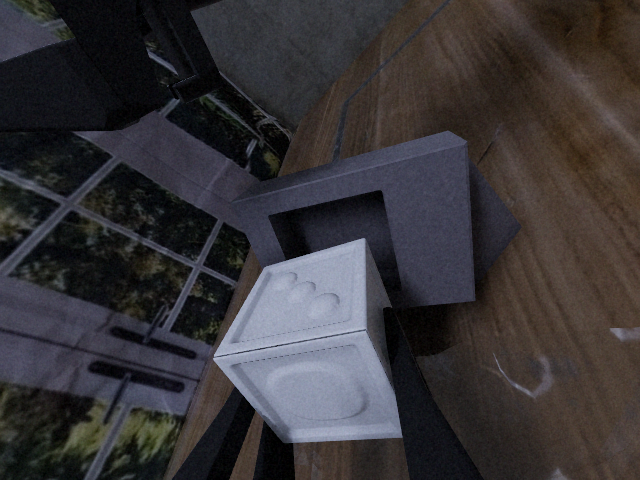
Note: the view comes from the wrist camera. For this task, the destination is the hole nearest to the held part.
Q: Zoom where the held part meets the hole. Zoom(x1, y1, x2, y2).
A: zoom(170, 150, 470, 450)
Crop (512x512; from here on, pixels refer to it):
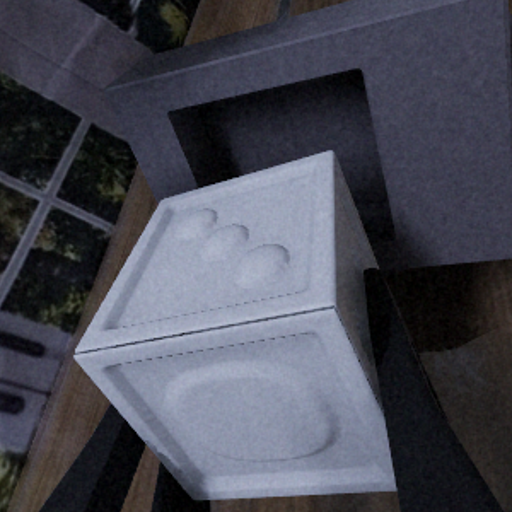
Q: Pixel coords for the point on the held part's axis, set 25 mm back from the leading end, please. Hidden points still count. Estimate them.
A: (266, 312)
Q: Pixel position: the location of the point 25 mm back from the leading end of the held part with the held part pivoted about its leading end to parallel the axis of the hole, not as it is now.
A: (263, 313)
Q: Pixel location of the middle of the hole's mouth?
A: (284, 177)
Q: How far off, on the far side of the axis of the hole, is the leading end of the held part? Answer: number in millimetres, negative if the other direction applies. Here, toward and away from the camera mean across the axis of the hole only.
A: 21.3
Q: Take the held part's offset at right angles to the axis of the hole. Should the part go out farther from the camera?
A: No
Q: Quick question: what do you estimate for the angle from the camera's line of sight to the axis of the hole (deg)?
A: 33
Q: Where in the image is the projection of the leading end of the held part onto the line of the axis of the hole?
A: (282, 188)
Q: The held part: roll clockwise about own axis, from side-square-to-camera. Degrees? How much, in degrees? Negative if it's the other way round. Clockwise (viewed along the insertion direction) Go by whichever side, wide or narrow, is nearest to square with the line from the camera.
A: -29
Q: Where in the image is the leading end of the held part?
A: (277, 247)
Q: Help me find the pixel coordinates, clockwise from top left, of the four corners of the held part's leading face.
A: (160, 198), (333, 147), (389, 294), (234, 322)
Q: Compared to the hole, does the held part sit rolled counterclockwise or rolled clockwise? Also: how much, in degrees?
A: 6 degrees counterclockwise
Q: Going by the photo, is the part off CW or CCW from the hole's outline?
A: It's off 6° CCW.
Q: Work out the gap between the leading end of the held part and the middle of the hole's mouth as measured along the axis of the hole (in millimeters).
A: 5.4
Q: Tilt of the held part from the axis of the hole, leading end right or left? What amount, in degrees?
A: 2 degrees left
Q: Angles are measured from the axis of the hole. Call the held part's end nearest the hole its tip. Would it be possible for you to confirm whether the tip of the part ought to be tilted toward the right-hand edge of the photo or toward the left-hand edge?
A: It ought to be tilted toward the right-hand edge.
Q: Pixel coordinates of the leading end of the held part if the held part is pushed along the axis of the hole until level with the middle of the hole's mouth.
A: (279, 235)
